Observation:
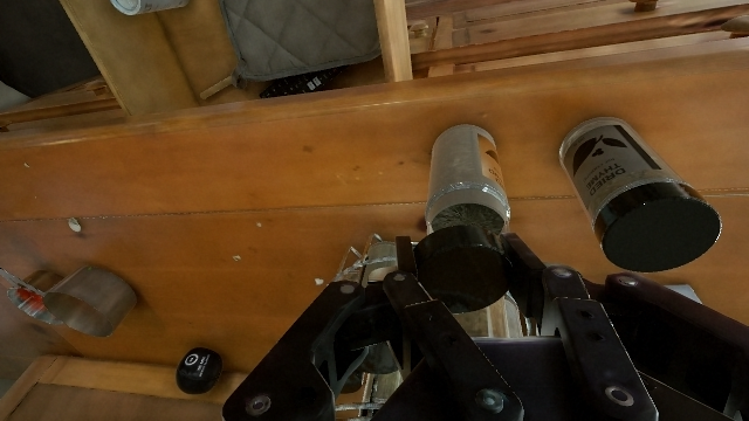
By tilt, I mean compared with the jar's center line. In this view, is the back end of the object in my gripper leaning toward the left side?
No
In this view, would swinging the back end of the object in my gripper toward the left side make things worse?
No
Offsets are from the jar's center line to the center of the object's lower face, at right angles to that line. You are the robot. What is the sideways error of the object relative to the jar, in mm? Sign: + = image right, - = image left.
-5.2 mm
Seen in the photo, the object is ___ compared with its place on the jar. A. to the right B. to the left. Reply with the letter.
B
